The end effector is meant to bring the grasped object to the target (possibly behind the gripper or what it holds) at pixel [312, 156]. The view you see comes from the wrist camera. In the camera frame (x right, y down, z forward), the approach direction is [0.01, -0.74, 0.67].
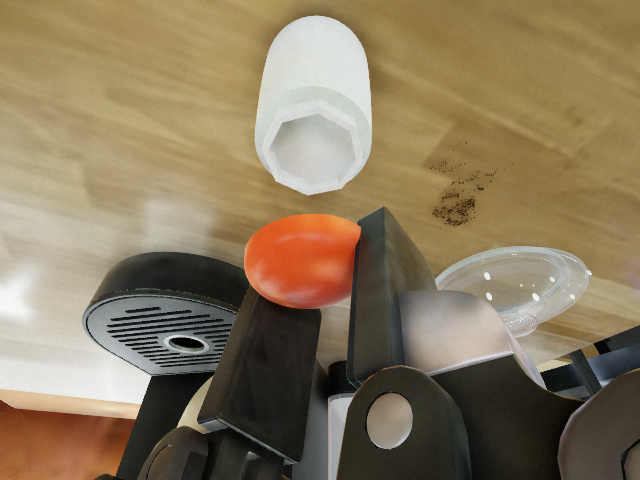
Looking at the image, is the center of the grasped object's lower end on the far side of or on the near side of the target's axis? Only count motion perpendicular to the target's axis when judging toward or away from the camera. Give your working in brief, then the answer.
Leading end at (309,255), target at (312,156)
Gap along the axis ≈ 18.3 mm
Pushed straight on, it lands at (312,203)
Its miss has a component of 46.6 px to the far side
Scale that way ≈ 3.2 px/mm
Offset = 46.6 / 3.2 = 14.6 mm
Answer: Far side
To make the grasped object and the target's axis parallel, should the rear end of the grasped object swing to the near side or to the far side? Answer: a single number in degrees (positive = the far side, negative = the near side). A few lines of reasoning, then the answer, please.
If it were straight, the grasped object would be seen about 51° from end-on
It's seen about 55° from end-on
Its rear end leans 55 - 51 = 4° to the far side, so its leading end points to the near side
Answer: -4
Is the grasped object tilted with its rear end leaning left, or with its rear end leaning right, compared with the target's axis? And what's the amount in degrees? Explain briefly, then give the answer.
Leading end at (309,255)
10 mm back along its center line: (312,294)
If it were straight, that would be at (308,292)
The difference has a component of 4.1 px right
At about 4.74 px/mm, that's 4.1 / 4.74 = 0.9 mm
Its rear end leans asin(0.9 / 10) = 5° that way, so its leading end points left
Answer: Right, 5°
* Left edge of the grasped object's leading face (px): (245,257)
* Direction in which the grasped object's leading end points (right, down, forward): [-0.07, -0.79, 0.61]
